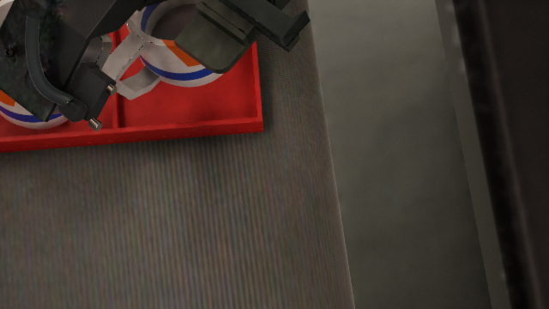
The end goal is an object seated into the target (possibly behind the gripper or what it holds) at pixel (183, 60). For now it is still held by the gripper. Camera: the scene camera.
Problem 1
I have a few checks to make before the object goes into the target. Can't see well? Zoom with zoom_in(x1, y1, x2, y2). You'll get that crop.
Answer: zoom_in(20, 0, 320, 300)
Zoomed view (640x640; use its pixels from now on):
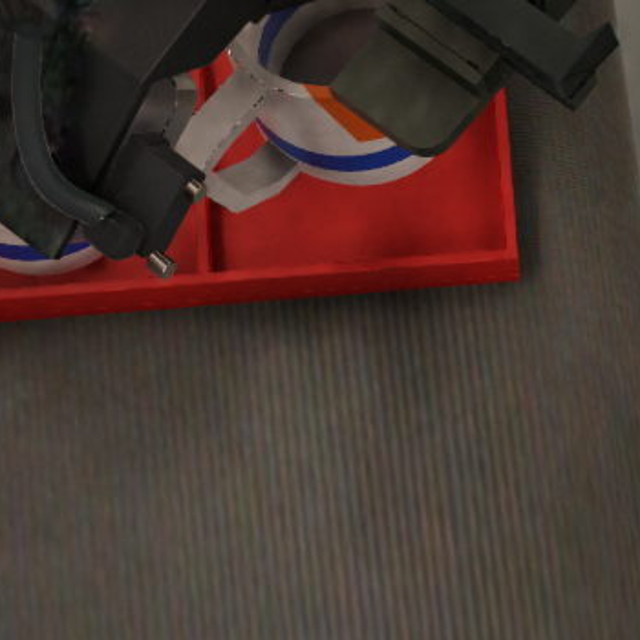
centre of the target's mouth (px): (349, 128)
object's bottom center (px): (367, 96)
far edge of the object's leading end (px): (354, 9)
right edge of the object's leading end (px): (465, 78)
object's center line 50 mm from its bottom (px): (336, 5)
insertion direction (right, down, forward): [0.02, 0.41, 0.91]
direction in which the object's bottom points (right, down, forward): [0.11, 0.37, 0.92]
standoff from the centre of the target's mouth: 33.6 mm
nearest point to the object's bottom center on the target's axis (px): (339, 65)
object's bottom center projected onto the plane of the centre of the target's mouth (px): (376, 158)
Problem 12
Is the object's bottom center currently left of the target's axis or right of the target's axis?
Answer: right
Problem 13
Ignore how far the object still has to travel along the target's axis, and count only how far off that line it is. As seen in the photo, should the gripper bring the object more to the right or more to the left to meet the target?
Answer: It should bring it more to the left.
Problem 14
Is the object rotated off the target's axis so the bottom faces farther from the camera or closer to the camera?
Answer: farther
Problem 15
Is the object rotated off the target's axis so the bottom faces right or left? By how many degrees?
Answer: right, 5°
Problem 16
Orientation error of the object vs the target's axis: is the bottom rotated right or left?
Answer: right
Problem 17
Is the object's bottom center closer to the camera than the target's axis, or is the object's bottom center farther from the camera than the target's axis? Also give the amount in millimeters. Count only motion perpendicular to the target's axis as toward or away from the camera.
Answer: closer, 9.8 mm
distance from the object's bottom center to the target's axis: 11.3 mm
